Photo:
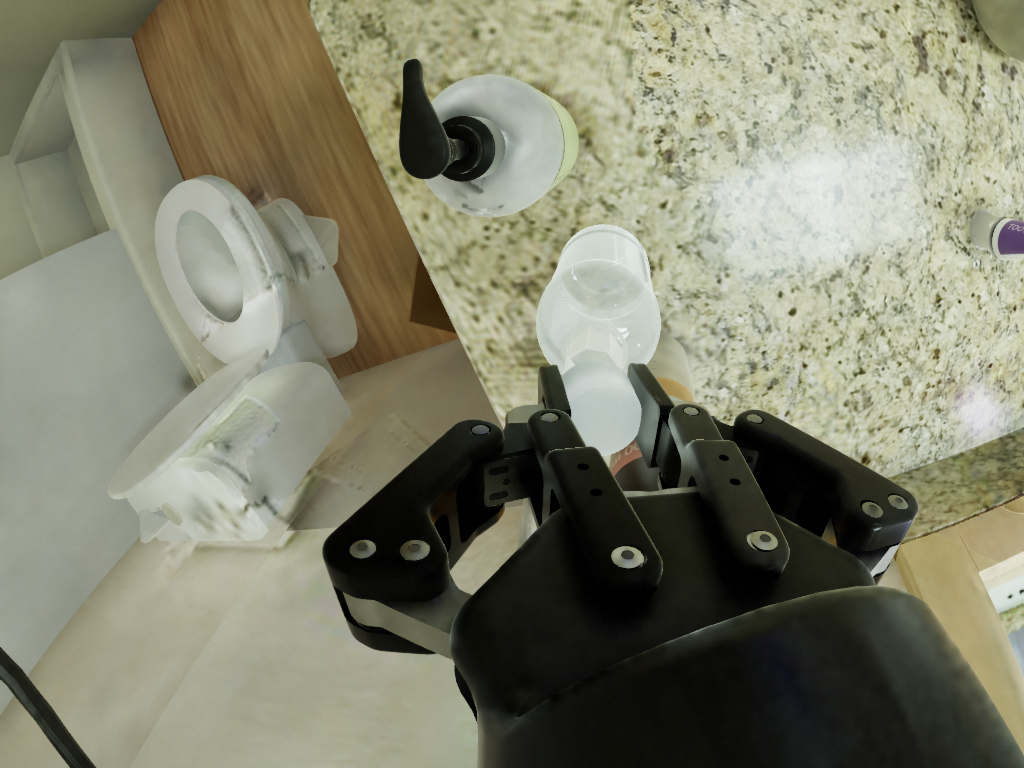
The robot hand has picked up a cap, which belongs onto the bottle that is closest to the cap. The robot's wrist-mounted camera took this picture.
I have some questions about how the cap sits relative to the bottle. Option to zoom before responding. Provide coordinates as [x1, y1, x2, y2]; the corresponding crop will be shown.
[540, 300, 680, 440]
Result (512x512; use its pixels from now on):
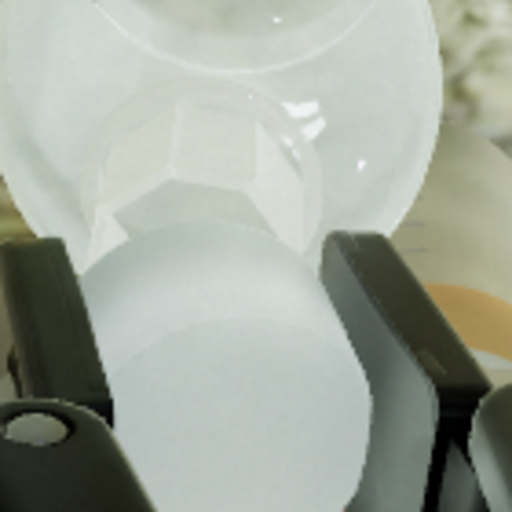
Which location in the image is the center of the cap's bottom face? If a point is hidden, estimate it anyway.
(191, 350)
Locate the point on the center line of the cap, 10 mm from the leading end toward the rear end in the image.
(210, 404)
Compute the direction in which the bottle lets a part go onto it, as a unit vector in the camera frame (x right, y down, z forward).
[0.21, -0.49, 0.84]
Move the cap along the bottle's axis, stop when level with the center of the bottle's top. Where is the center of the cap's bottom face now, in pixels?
(200, 280)
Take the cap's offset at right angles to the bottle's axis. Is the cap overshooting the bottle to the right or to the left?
right
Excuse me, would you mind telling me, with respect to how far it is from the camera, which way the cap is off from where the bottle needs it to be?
Too far from the camera
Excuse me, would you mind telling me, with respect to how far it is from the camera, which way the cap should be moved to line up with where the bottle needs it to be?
Nearer the camera
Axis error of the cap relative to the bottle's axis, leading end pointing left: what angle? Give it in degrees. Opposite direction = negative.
14
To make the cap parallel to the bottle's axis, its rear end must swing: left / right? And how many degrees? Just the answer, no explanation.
14° left
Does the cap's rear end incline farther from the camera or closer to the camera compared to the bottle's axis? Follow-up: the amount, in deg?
2° closer
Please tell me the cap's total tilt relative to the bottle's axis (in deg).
14
